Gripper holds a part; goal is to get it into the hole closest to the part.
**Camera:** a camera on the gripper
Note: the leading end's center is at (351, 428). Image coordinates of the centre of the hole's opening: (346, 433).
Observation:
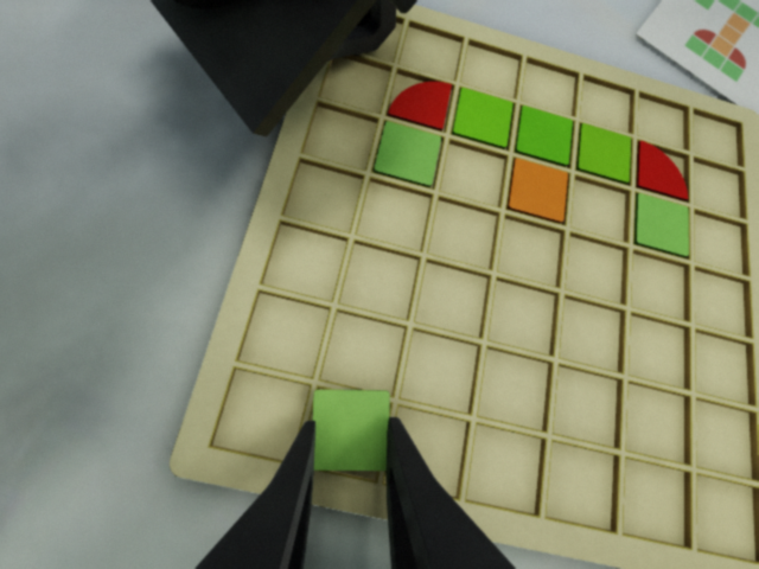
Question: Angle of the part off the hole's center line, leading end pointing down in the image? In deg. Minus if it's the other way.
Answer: -5
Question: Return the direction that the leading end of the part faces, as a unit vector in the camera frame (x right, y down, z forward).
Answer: [-0.02, 0.19, 0.98]
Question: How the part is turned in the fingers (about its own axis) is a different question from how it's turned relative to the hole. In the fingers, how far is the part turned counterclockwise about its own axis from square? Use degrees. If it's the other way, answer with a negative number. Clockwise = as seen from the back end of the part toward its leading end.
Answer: 1
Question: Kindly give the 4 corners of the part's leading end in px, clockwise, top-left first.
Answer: (315, 388), (389, 390), (388, 468), (311, 467)
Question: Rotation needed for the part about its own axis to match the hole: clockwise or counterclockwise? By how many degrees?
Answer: Clockwise, 12°
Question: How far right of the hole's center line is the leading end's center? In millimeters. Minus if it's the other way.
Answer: 1.0
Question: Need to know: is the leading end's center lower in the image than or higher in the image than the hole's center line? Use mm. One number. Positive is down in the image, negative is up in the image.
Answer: -1.9
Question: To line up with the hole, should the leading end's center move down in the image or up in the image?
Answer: Down
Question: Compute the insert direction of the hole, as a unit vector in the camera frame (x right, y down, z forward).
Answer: [-0.16, 0.28, 0.95]
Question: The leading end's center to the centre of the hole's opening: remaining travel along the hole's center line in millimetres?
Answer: Hard to tell when looking along the axis: probably 0 to 11 mm. A look from the side would help.
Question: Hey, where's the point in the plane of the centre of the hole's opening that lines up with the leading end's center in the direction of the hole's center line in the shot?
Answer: (349, 427)
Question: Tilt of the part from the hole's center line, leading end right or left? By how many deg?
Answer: Right, 8°
